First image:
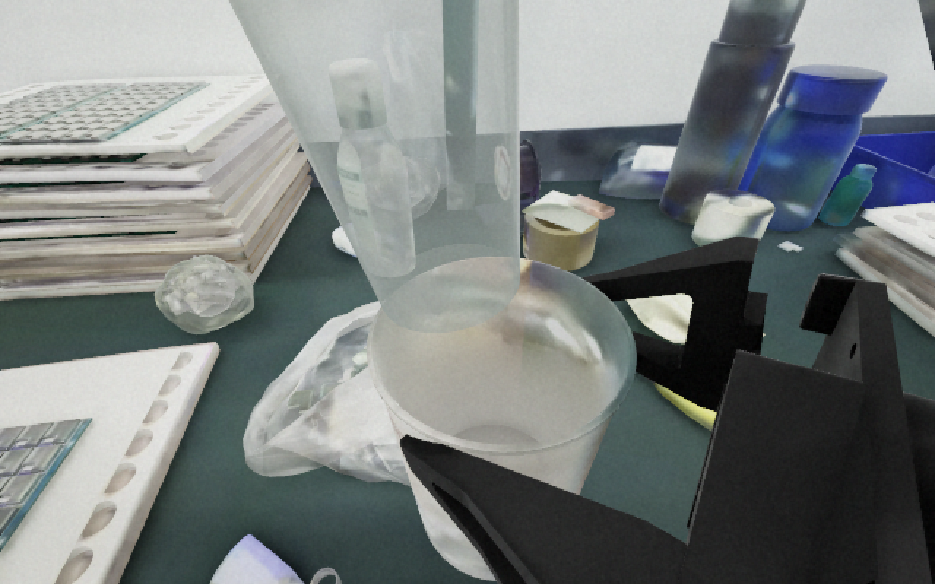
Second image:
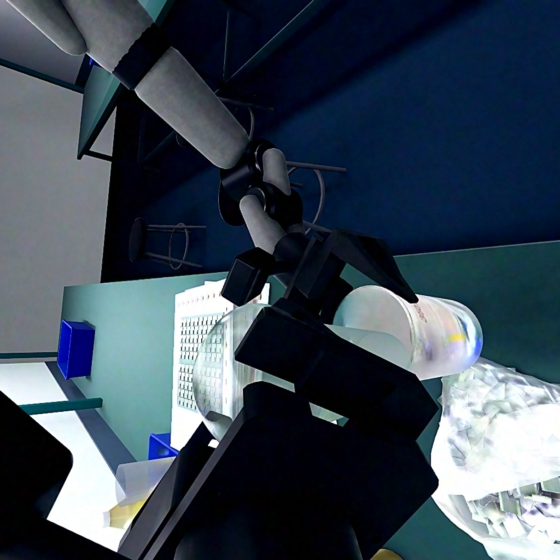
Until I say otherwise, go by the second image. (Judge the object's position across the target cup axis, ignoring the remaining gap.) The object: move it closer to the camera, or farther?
Farther
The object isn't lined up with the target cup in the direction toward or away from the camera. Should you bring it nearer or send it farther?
Farther
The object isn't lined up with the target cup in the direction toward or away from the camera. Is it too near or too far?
Too near
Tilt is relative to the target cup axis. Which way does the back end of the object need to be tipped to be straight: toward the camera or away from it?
The back end needs to be tipped away from the camera.
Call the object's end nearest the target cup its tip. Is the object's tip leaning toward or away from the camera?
It's leaning away from the camera.
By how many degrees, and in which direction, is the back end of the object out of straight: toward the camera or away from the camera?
7°, toward the camera
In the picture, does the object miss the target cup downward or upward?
It misses downward in the picture.
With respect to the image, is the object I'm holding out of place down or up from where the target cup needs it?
down
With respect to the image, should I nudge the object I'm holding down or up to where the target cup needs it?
up
